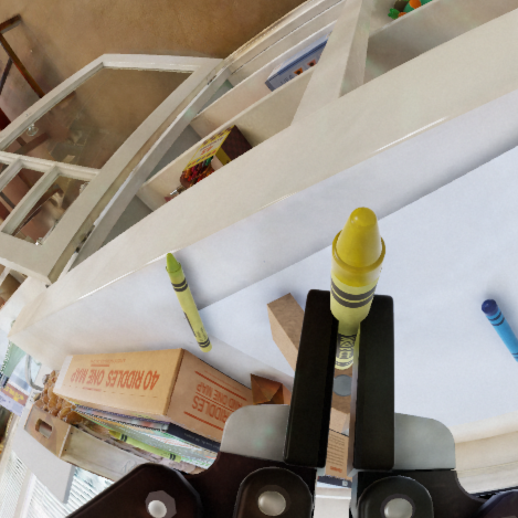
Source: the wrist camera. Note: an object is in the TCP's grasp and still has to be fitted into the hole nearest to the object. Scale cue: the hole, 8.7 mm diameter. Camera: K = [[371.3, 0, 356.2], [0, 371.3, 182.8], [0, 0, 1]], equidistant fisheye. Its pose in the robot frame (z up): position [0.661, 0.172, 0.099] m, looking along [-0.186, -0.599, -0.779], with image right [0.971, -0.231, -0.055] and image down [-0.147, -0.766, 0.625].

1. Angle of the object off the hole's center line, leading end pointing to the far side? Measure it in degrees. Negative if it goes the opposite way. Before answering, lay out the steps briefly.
If it were straight, the object would be seen about 24° from end-on
It's seen about 11° from end-on
Its back end leans 24 - 11 = 13° to the near side, so its leading end points to the far side
Answer: 13

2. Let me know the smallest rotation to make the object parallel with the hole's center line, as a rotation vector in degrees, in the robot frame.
[-12, 4, -1]

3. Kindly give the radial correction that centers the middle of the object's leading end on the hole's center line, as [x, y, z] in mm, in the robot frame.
[2.3, -0.8, 0.0]

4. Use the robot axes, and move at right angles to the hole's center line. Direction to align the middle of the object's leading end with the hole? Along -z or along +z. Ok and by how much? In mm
0.0 mm

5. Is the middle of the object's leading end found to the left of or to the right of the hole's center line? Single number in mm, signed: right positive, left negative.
-2.4

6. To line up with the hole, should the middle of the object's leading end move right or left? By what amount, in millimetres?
Right, 2.4 mm

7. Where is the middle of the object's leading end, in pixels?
(341, 358)

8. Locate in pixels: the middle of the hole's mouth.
(343, 385)

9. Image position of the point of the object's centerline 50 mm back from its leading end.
(348, 315)

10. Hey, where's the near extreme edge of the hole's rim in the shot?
(341, 394)

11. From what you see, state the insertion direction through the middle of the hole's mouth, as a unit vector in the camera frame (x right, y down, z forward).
[-0.10, 0.77, 0.63]

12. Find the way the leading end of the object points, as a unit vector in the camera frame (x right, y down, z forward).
[-0.07, 0.62, 0.78]

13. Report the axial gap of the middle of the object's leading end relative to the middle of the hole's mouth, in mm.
27.7 mm

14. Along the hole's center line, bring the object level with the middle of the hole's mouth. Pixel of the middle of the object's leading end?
(337, 384)

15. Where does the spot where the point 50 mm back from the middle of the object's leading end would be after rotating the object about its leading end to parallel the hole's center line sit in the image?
(355, 274)

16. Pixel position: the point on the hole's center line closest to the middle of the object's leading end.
(348, 359)
